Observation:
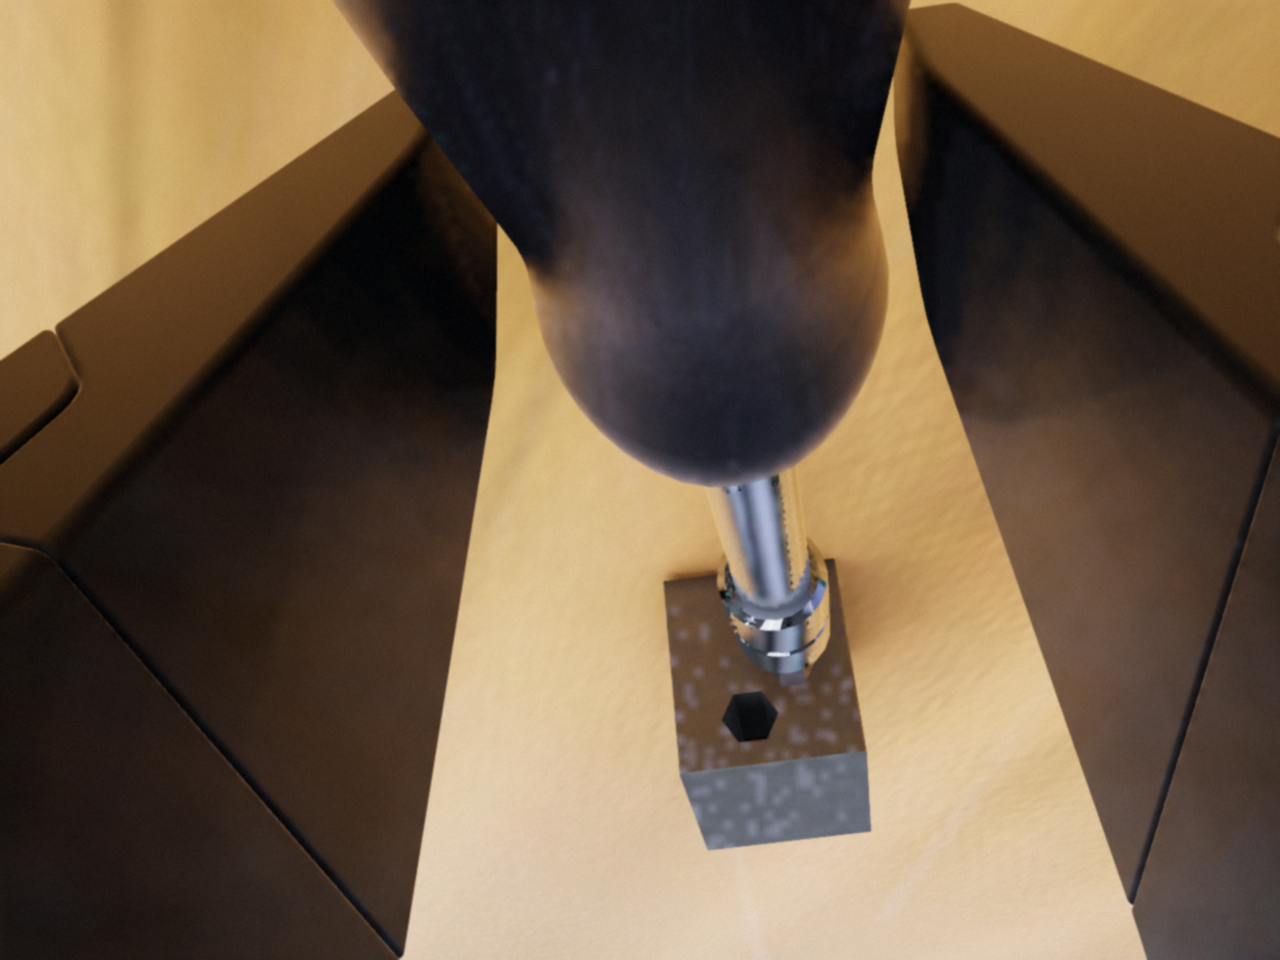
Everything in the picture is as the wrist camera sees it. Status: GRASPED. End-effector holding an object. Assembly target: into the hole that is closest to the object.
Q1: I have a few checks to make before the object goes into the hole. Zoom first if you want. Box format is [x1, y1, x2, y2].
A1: [690, 510, 980, 800]
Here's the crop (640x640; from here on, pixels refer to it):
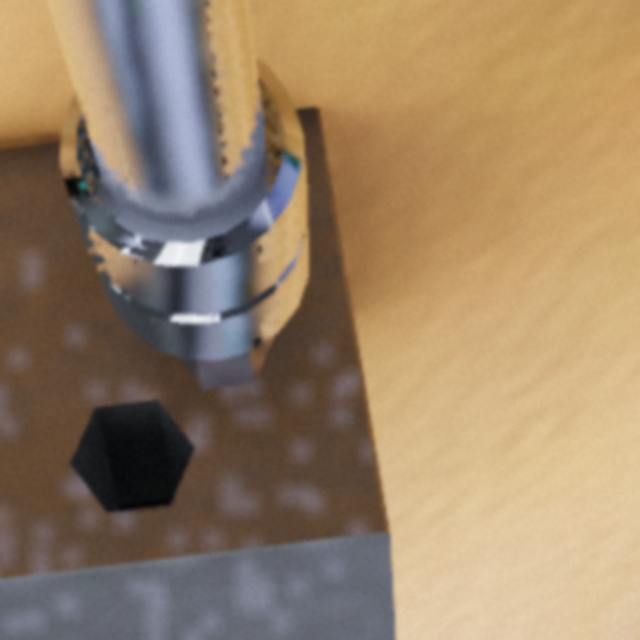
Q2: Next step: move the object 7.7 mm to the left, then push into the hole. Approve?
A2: Not yet. Swing the object's rear end 11.5° further from the camera, pivoting on its leading end. Then make that move, and slide it straight in.
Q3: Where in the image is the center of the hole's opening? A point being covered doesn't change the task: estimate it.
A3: (132, 455)
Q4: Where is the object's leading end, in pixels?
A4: (223, 345)
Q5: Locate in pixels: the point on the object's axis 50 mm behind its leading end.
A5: (176, 125)
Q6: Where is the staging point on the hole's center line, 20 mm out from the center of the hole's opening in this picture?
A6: (105, 338)
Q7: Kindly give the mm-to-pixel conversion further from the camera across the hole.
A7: 12.8
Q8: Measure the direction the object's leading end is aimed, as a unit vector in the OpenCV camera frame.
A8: [0.15, 0.36, 0.92]
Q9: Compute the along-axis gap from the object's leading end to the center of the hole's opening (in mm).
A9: 16.2 mm
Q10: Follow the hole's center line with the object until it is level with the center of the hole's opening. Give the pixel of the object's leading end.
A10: (238, 440)
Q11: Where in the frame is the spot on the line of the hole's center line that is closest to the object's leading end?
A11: (110, 362)
